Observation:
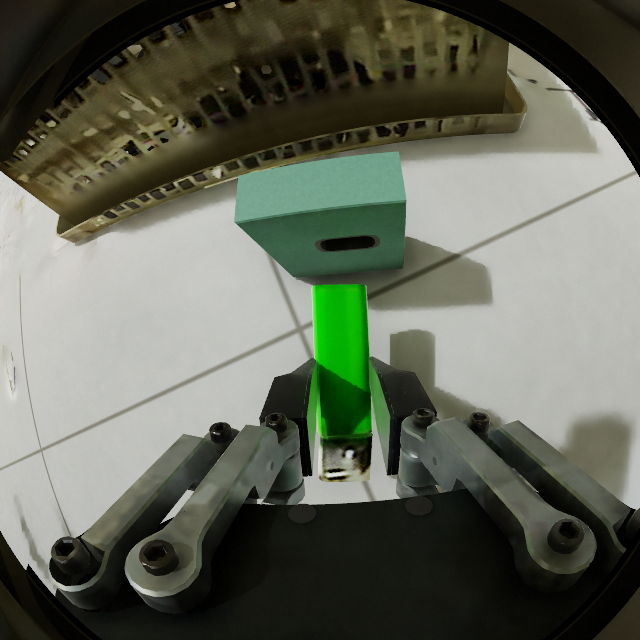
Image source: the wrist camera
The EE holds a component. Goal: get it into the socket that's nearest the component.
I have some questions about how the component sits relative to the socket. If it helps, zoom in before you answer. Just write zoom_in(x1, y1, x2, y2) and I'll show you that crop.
zoom_in(120, 170, 490, 540)
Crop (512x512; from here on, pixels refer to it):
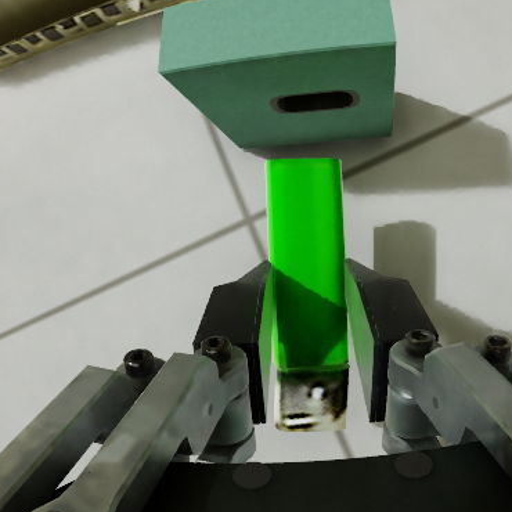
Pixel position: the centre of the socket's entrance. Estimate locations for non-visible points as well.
(315, 102)
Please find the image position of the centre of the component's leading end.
(302, 162)
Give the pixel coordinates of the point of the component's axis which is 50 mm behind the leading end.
(308, 325)
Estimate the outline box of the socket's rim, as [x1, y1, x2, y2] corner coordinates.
[277, 91, 352, 112]
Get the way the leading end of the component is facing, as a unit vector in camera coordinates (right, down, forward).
[-0.03, -1.00, 0.07]
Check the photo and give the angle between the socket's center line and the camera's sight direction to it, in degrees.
67°
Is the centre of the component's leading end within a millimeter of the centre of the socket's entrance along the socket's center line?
No
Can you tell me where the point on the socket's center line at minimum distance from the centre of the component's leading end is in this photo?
(318, 166)
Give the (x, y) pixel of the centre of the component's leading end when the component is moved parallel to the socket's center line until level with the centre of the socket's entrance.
(300, 95)
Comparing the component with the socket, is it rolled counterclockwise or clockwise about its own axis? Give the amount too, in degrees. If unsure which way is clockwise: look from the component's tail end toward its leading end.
Clockwise, 18°
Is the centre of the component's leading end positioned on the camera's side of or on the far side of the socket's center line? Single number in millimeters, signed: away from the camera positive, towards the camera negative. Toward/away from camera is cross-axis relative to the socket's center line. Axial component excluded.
-6.3
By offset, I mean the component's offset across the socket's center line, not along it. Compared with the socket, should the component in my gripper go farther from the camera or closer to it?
It should go farther from the camera.
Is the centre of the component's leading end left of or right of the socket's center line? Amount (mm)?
Left, 4.7 mm
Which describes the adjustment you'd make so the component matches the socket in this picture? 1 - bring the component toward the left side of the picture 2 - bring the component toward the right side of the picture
2
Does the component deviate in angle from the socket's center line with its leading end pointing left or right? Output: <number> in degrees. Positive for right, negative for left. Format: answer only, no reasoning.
0
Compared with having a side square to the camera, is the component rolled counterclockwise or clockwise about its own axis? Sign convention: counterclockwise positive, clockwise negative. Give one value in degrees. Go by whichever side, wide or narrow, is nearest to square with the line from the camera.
-9
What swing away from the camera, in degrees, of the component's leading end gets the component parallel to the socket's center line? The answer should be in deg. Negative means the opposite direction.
6
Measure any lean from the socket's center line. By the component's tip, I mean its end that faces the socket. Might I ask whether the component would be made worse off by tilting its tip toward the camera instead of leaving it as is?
Yes
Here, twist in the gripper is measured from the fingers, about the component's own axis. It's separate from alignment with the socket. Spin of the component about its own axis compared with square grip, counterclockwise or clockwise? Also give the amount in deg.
Clockwise, 8°
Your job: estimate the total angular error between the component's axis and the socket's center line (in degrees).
6°
